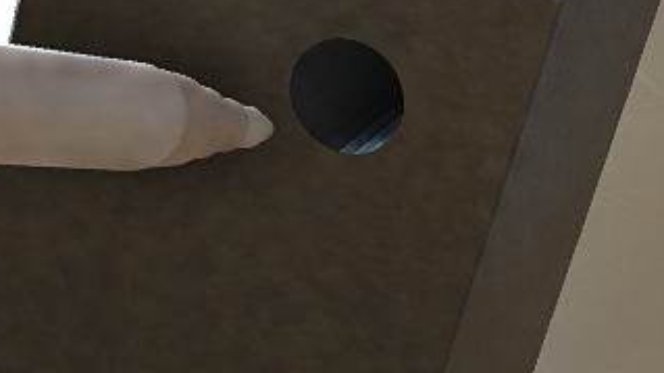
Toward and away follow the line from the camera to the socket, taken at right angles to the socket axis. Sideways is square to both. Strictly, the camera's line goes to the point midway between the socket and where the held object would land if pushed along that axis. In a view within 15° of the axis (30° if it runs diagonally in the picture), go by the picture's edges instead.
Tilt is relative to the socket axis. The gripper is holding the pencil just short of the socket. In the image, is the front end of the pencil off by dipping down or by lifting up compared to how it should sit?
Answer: down
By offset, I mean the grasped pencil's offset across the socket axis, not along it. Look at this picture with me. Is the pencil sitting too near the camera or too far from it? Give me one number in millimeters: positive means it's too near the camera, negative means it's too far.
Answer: -6.3 mm
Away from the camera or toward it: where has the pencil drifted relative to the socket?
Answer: Away from it
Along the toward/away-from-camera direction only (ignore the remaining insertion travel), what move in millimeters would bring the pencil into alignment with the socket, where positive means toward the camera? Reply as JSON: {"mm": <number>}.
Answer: {"mm": 6.3}
